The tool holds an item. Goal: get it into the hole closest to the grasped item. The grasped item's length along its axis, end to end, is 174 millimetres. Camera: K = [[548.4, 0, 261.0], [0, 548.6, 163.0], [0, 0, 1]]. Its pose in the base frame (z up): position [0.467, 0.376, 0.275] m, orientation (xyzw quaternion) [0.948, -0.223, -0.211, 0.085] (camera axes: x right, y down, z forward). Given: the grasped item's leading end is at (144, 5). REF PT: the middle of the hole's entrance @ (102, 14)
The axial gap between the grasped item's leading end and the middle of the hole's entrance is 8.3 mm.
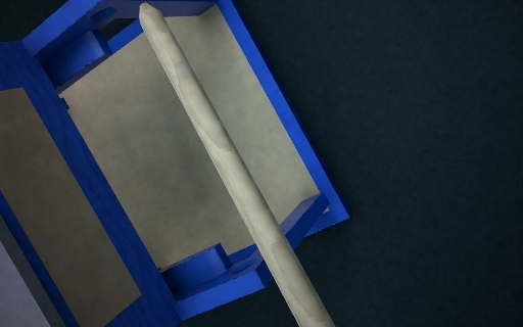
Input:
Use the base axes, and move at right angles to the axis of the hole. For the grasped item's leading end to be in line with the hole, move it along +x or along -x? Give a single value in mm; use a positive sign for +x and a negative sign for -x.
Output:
-20.0
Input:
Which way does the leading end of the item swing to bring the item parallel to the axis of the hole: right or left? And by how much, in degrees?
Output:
Left, 2°
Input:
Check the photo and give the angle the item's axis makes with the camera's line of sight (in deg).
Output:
47°
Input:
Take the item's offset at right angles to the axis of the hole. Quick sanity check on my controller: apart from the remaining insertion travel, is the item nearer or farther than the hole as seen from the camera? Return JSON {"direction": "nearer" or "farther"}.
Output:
{"direction": "nearer"}
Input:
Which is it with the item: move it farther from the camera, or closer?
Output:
Move it farther from the camera, 13.6 mm.
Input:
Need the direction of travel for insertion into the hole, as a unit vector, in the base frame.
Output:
[-0.03, 1.00, 0.01]
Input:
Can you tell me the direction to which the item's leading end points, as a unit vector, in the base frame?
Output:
[-0.24, 0.89, -0.40]
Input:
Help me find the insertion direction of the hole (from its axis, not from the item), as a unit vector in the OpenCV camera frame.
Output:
[-0.49, -0.87, -0.06]
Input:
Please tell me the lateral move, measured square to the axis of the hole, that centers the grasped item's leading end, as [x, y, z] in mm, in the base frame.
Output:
[-20.0, -0.6, -3.9]
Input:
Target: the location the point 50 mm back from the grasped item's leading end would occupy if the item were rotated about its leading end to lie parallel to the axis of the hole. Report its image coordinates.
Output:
(211, 126)
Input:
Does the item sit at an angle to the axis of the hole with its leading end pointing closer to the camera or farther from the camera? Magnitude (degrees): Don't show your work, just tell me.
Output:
Farther, 27°
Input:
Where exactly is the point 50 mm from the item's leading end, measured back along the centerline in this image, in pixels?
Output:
(200, 109)
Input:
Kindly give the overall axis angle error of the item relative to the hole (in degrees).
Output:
27°
